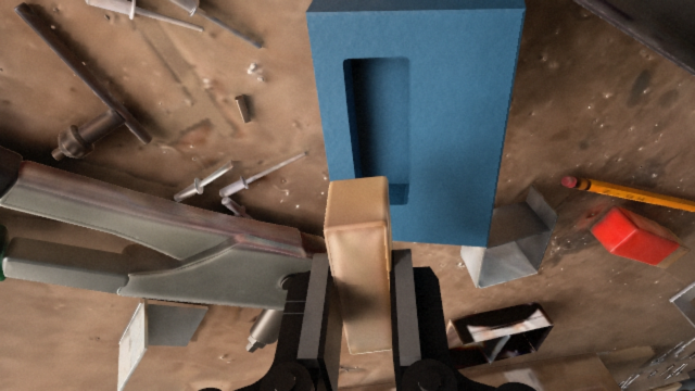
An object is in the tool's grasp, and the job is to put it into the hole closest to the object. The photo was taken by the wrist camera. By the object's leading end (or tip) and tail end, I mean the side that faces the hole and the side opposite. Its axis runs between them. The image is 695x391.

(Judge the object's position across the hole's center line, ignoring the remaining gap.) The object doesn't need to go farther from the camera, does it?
No, it doesn't.
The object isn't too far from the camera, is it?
Yes, it is.
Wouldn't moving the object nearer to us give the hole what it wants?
Yes
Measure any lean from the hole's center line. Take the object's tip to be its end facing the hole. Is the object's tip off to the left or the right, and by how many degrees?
The left, 6°
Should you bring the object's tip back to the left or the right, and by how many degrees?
The right, 6°
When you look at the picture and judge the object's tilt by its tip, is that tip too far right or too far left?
The tip is too far left.
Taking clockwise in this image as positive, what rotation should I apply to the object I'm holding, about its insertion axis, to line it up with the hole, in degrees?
+2°
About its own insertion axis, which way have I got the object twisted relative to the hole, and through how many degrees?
Counterclockwise, through 2 degrees.
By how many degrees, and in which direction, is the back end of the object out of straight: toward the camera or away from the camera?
5°, toward the camera
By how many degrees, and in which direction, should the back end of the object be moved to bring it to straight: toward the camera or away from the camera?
5°, away from the camera
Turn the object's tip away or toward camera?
toward
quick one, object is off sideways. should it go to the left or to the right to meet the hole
to the left
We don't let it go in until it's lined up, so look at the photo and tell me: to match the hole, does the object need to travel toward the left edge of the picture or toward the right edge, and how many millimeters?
Toward the left edge, 3.1 mm
